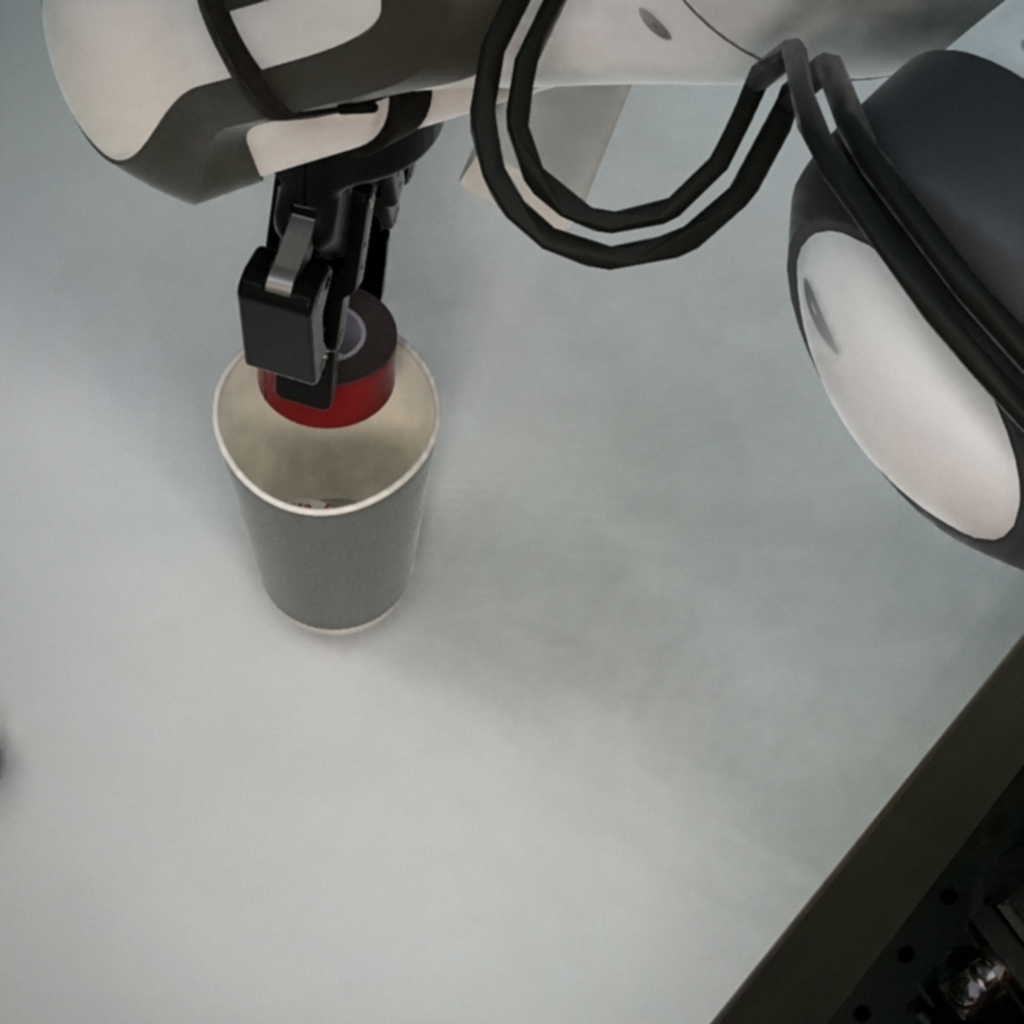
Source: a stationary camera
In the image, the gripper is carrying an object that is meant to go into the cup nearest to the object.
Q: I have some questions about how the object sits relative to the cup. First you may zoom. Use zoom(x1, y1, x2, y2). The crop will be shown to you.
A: zoom(50, 130, 490, 570)
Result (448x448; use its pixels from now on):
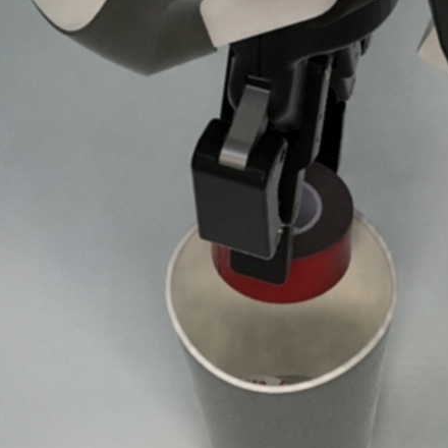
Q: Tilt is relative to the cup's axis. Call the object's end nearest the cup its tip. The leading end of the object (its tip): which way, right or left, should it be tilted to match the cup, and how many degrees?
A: Right, 3°
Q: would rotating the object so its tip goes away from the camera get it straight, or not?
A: yes
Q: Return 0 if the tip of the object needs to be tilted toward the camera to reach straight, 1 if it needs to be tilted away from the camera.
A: 1
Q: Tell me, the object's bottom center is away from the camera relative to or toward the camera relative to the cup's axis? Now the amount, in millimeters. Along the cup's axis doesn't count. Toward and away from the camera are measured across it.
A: 10.9 mm away
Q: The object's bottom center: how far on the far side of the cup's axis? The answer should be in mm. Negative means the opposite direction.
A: +10.9
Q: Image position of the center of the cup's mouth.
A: (281,287)
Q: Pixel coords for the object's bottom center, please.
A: (280,251)
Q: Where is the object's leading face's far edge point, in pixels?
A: (276,197)
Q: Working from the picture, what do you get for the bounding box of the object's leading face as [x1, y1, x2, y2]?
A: [211, 198, 351, 304]
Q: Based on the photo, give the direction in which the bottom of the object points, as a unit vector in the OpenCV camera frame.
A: [-0.06, 0.62, 0.78]
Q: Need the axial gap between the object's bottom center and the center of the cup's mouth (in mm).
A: 8.8
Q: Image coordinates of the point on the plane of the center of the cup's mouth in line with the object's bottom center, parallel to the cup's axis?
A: (281,262)
